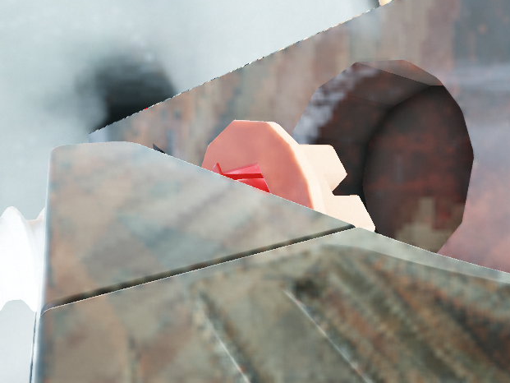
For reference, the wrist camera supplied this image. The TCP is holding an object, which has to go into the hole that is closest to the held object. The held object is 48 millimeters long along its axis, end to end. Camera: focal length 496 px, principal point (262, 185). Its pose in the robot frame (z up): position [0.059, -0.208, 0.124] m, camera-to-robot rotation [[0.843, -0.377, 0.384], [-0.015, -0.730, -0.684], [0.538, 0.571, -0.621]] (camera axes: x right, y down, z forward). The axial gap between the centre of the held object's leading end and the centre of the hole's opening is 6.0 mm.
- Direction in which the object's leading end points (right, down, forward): [0.84, -0.03, 0.55]
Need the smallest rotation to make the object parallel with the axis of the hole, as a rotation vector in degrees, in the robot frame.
[3, 5, -8]
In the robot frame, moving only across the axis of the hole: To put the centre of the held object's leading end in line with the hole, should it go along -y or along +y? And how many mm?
+y, 9.2 mm
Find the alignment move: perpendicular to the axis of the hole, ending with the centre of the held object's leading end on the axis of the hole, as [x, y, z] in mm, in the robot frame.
[5.2, 9.2, -1.2]
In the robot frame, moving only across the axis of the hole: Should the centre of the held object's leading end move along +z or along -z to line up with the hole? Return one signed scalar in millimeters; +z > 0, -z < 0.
-1.2
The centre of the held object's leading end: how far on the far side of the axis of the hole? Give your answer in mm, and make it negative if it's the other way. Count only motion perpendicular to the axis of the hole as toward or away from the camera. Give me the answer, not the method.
5.2
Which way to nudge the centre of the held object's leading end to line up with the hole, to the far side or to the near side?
Near side
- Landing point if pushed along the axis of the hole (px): (337, 228)
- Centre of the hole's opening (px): (363, 170)
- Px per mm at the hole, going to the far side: 5.2
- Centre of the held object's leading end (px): (312, 230)
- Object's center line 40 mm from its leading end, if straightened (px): (46, 243)
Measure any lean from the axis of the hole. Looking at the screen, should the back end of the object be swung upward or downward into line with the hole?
upward
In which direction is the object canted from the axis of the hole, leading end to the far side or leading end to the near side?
Near side
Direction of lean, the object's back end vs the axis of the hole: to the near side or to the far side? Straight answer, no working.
Far side
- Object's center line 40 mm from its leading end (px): (32, 258)
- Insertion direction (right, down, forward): [0.74, 0.03, 0.67]
